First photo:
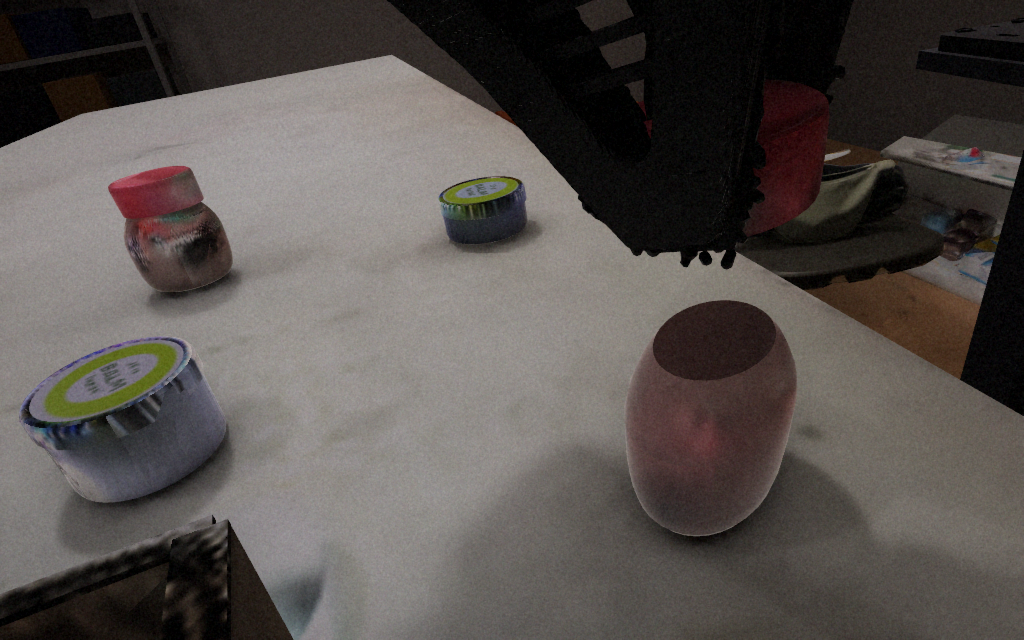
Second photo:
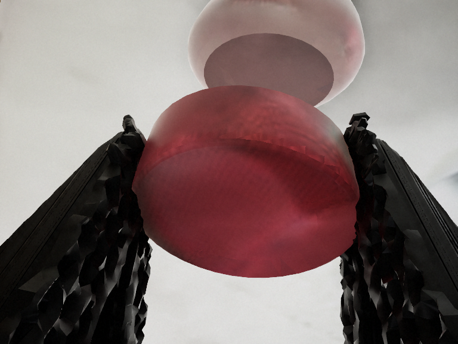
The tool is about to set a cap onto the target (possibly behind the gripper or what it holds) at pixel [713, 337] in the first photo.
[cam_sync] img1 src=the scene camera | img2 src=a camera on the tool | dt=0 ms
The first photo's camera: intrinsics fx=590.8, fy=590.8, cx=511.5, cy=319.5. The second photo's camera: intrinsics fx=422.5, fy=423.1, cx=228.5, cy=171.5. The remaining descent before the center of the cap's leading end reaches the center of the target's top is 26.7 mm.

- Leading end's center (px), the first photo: [713, 194]
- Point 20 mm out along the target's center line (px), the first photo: [715, 235]
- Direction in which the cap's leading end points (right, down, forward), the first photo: [0.18, 0.82, 0.55]
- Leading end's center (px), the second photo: [247, 161]
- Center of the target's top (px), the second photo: [267, 77]
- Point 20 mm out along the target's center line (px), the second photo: [255, 134]
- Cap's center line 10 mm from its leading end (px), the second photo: [243, 203]
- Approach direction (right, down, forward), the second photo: [0.17, -0.68, 0.72]
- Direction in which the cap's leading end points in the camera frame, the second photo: [0.10, -0.66, 0.74]
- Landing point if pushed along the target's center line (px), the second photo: [265, 80]
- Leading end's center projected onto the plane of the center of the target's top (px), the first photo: [711, 335]
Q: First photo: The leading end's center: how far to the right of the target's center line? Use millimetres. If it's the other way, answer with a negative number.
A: -0.3
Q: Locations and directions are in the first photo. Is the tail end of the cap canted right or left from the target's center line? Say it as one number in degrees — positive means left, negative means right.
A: 0
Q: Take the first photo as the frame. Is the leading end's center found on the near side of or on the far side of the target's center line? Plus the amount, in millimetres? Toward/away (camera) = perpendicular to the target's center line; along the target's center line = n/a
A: 0.7 mm to the far side
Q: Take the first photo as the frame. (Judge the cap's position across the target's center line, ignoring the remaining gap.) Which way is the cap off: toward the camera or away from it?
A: Away from the camera, 0.7 mm.
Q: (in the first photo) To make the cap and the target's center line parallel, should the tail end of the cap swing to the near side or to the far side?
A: Far side
